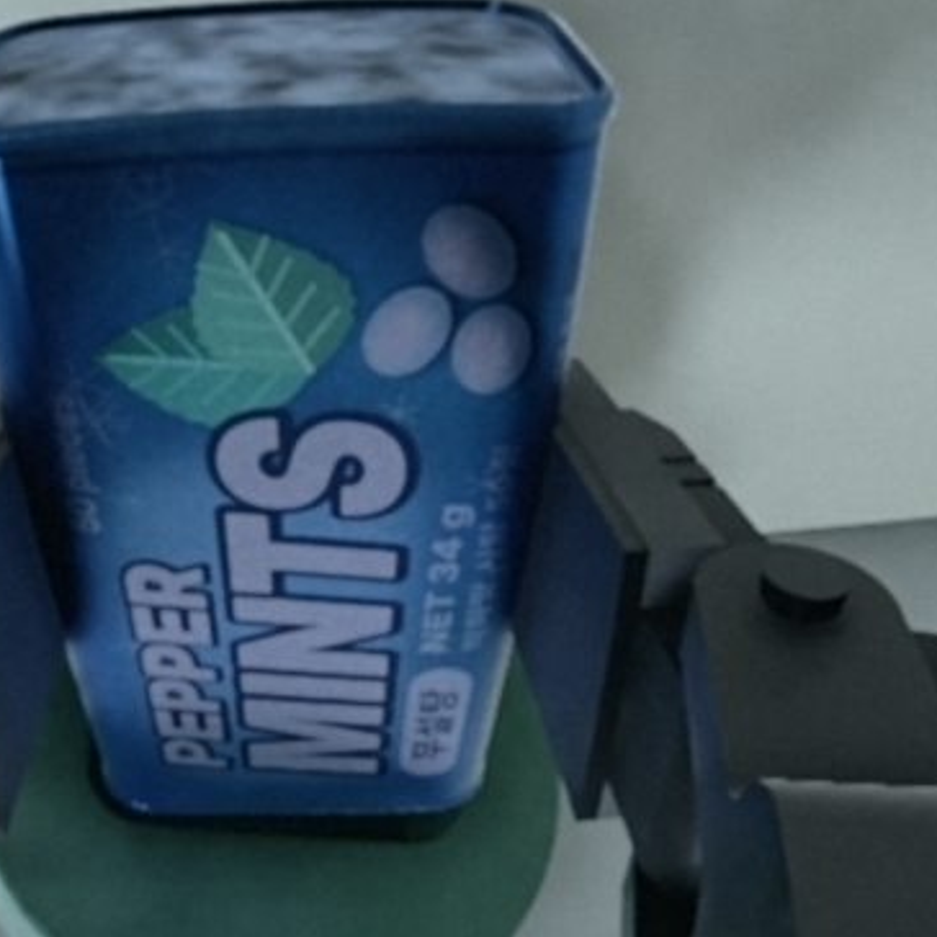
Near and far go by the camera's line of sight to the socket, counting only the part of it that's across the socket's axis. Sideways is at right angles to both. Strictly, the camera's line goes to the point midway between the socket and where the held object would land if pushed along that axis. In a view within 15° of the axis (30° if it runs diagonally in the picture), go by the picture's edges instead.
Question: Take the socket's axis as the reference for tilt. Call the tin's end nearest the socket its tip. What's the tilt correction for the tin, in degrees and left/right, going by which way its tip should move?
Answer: 17° left
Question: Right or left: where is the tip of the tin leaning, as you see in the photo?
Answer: right
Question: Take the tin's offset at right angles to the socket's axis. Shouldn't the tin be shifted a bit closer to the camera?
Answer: No
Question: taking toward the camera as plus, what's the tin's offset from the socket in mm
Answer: +2.2 mm
